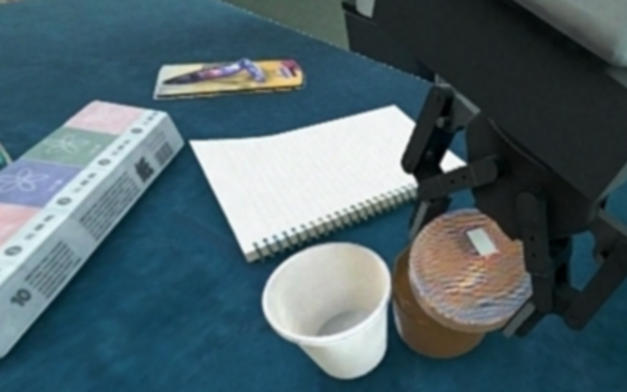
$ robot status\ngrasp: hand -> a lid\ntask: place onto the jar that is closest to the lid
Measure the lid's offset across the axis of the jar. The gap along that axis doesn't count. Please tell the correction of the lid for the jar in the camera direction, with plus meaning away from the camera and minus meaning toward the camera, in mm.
+13 mm
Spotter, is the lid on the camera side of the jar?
Yes
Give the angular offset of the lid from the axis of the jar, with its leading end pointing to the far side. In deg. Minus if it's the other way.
12
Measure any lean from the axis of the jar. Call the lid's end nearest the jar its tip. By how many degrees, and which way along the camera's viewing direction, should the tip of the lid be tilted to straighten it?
12° toward the camera
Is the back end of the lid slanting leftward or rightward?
It slants rightward.
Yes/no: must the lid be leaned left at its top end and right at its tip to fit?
yes
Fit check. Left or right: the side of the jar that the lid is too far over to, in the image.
Right
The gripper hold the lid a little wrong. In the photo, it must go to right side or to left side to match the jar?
Left side
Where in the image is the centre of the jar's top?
(445, 271)
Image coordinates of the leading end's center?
(472, 271)
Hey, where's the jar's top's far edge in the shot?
(450, 234)
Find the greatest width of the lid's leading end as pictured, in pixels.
125 px
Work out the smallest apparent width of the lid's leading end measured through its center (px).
111 px
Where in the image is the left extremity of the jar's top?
(392, 266)
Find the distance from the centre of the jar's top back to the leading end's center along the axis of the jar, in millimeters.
19 mm
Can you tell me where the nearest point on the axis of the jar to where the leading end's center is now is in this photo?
(446, 254)
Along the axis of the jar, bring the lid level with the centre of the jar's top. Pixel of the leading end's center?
(470, 288)
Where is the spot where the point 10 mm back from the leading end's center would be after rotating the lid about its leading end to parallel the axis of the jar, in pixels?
(473, 262)
